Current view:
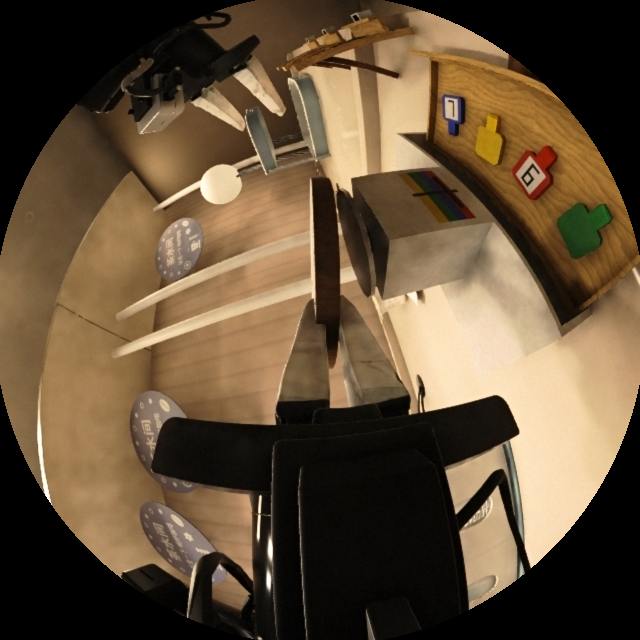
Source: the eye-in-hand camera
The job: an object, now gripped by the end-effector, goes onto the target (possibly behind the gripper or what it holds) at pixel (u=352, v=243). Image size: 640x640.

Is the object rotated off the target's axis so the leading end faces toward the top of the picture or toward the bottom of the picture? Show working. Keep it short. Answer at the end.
Leading end at [327, 273]
10 mm back along its center line: [313, 273]
If it were straight, that would be at [314, 277]
The difference has a component of 3.5 px toward the top of the picture
At about 1.37 px/mm, that's 3.5 / 1.37 = 2.6 mm
Its back end leans asin(2.6 / 10) = 15° that way, so its leading end points toward the bottom of the picture
So: Down
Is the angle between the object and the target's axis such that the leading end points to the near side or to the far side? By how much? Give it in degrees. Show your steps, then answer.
If it were straight, the object would be seen about 89° from end-on
It's seen about 85° from end-on
Its back end leans 89 - 85 = 4° to the near side, so its leading end points to the far side
So: 4° to the far side
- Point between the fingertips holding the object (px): [324, 307]
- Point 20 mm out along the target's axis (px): [324, 251]
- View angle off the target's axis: 81°
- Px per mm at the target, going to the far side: 0.2
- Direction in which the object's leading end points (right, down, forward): [1.00, -0.03, 0.04]
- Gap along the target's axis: 21.8 mm
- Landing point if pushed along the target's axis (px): [356, 265]
